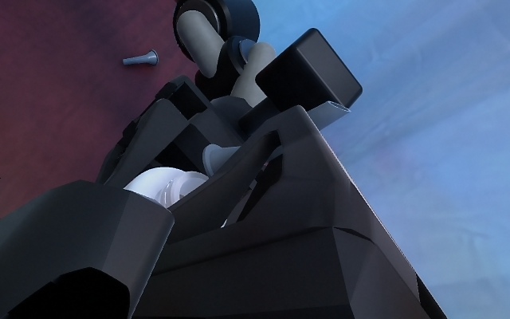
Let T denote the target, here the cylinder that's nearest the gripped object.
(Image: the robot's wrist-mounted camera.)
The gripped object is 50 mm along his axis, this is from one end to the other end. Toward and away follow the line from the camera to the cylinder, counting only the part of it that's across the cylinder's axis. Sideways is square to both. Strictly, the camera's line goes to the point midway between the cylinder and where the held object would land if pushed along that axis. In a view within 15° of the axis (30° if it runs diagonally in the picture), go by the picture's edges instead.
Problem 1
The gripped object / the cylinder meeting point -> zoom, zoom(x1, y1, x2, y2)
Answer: zoom(130, 40, 390, 300)
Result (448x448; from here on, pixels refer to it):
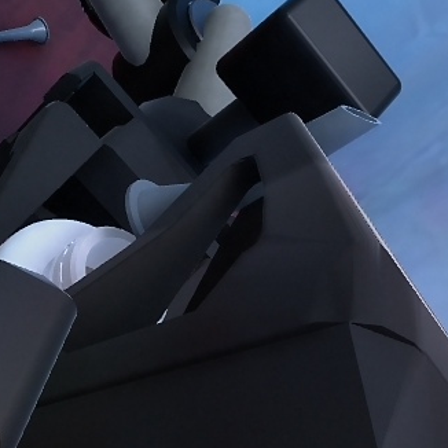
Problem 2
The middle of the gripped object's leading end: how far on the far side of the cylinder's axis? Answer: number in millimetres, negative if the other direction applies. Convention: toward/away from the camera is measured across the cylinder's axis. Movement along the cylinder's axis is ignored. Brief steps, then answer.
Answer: Leading end at x=160, y=228, cylinder at x=124, y=278
Gap along the axis ≈ 8.5 mm
Pushed straight on, it lands at x=136, y=245
Its miss has a component of 28.4 px farther from the camera
Scale that way ≈ 3.35 px/mm
Offset = 28.4 / 3.35 = 8.5 mm
Answer: 8.5
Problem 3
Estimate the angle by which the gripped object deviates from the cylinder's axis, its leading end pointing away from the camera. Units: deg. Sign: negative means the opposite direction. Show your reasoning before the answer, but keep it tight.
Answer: If it were straight, the gripped object would be seen about 49° from end-on
It's seen about 63° from end-on
Its rear end leans 63 - 49 = 14° farther from the camera, so its leading end points closer to the camera
Answer: -14
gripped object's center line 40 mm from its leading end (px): x=326, y=134
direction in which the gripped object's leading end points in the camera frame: [-0.81, 0.46, 0.36]
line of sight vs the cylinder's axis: 44°
